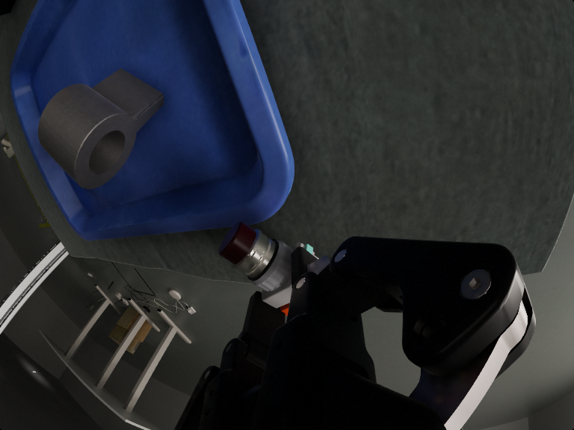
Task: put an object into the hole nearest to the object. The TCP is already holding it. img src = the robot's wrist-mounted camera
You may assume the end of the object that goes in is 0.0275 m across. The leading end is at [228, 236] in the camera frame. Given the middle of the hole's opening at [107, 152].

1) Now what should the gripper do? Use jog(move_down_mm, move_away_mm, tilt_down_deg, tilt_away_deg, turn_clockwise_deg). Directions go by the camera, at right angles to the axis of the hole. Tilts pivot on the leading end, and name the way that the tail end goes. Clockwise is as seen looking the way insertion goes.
jog(2.5, 0.7, 0, -11, 0)
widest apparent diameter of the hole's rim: 50 px
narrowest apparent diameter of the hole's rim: 27 px
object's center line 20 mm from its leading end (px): [259, 257]
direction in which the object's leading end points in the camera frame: [-0.75, -0.57, -0.32]
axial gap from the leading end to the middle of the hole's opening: 88 mm
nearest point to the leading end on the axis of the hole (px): [226, 240]
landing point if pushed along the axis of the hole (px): [109, 149]
